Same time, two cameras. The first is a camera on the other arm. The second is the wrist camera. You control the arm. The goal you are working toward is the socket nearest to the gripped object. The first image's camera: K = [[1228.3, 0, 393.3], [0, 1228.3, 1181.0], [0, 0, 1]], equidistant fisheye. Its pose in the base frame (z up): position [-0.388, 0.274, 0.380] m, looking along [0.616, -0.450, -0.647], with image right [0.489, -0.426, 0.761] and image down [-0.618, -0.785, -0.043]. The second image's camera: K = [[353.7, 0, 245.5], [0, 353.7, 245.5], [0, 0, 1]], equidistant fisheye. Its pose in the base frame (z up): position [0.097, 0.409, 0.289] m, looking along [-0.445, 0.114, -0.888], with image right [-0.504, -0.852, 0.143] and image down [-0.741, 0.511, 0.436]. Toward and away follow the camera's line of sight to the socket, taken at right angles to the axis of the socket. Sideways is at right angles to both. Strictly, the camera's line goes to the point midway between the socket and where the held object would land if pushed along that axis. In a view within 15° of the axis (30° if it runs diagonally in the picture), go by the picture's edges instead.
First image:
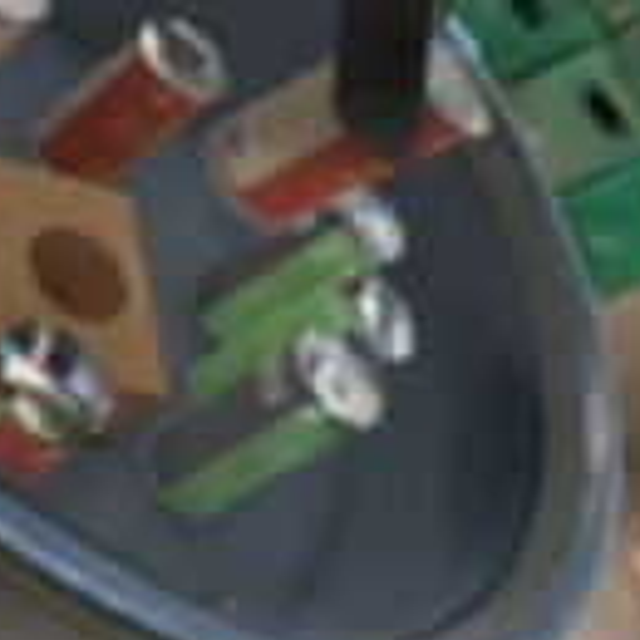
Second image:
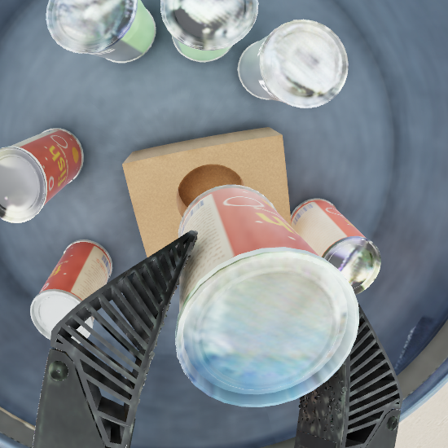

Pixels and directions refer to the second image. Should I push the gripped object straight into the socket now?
No. Swing the gripped object's back end 2.3 degrees left and 5.3 degrees away from the camera, pivoting on its leading end. Shift the gripped object 6.2 mm left and 9.4 mm away from the camera. Then push it straight in.
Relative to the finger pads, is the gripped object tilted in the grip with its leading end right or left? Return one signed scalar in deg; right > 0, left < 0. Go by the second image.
0.0
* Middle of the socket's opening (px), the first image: [78, 273]
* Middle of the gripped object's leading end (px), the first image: [248, 176]
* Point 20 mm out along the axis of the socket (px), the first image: [109, 248]
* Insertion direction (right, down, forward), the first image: [-0.76, 0.04, 0.65]
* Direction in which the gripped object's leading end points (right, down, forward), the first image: [-0.82, 0.03, 0.57]
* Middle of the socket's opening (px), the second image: [212, 199]
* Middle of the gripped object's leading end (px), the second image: [230, 235]
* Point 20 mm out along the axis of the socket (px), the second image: [213, 208]
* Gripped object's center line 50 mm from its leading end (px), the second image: [248, 280]
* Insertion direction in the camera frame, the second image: [-0.14, -0.44, 0.89]
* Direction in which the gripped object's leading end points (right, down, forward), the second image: [-0.17, -0.34, 0.92]
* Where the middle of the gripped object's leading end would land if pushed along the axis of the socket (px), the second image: [217, 185]
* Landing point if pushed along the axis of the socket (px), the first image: [98, 289]
